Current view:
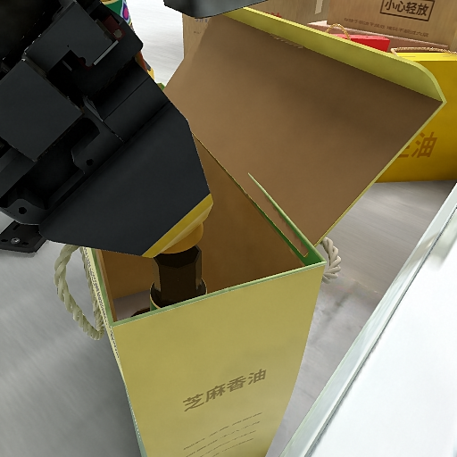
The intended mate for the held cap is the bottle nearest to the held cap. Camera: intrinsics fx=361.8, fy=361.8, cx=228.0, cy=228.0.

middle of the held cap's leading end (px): (171, 232)
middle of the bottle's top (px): (176, 252)
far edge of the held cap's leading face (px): (171, 214)
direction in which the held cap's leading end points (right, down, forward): [0.01, 0.78, 0.62]
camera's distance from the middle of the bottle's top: 20.7 cm
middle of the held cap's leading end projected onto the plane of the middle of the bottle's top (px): (173, 253)
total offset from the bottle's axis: 2.1 mm
